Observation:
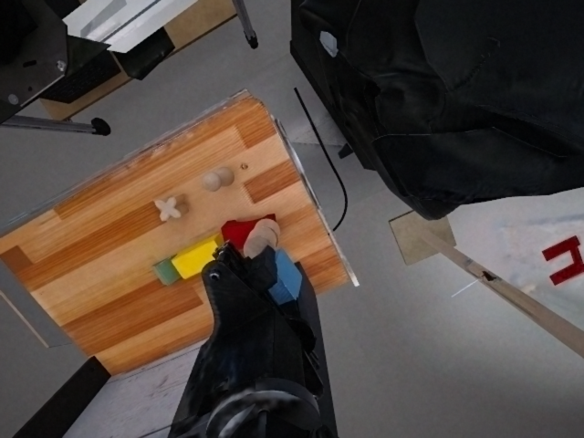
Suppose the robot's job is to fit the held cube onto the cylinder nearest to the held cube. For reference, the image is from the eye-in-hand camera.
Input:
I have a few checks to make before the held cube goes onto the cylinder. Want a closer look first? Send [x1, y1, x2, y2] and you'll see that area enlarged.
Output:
[190, 190, 320, 320]
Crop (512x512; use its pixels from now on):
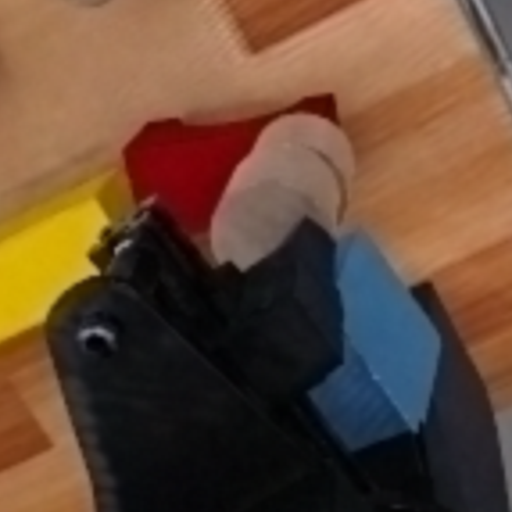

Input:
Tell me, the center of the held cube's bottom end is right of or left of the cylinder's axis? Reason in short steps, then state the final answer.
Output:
Leading end at (342, 308), cylinder at (270, 238)
Gap along the axis ≈ 33.0 mm
Pushed straight on, it lands at (351, 244)
Its miss has a component of 79.6 px right
Scale that way ≈ 4.31 px/mm
Offset = 79.6 / 4.31 = 18.5 mm
Answer: Right

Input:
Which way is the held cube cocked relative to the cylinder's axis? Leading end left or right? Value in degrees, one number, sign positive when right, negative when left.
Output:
7

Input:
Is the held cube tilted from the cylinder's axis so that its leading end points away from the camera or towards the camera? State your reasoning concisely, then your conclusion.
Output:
If it were straight, the held cube would be seen about 26° from end-on
It's seen about 37° from end-on
Its tail end leans 37 - 26 = 11° away from the camera, so its leading end points towards the camera
Answer: Towards

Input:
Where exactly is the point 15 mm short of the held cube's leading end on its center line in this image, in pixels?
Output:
(325, 354)

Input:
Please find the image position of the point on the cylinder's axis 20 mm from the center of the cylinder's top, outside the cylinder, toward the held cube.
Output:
(258, 274)

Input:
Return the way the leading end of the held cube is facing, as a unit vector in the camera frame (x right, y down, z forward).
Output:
[0.16, -0.41, 0.90]
